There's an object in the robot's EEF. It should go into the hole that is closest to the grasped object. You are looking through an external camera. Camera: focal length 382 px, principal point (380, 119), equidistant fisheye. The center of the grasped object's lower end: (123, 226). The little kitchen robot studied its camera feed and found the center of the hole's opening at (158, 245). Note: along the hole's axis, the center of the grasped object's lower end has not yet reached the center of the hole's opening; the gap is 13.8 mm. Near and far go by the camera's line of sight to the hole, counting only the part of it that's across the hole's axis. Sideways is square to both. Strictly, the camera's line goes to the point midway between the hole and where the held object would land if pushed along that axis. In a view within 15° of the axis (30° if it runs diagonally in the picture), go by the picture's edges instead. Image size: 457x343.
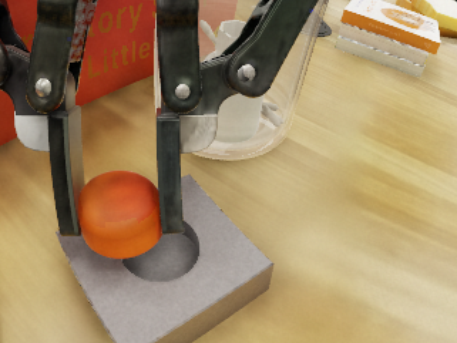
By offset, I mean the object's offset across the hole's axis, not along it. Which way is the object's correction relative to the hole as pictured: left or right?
Right
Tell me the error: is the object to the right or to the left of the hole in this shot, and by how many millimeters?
To the left, 11.6 millimeters
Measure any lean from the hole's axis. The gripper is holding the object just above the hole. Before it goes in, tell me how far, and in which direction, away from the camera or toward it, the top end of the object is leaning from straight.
7 degrees, away from the camera
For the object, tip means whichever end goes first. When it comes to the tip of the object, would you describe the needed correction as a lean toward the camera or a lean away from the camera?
Away
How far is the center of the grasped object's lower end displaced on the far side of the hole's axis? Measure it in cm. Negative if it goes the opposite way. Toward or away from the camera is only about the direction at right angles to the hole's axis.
-0.01
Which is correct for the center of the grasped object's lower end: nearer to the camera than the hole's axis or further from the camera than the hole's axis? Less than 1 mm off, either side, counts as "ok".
ok
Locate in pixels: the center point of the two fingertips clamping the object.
(122, 224)
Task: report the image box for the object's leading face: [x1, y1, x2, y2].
[82, 197, 164, 260]
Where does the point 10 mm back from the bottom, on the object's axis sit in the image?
(118, 203)
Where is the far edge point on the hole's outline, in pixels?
(151, 213)
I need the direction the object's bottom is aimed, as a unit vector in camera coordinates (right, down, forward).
[-0.25, 0.87, 0.42]
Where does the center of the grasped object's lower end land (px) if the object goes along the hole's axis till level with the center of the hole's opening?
(128, 250)
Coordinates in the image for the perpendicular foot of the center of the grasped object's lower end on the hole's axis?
(155, 221)
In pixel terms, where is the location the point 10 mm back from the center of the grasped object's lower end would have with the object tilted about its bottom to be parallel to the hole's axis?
(118, 206)
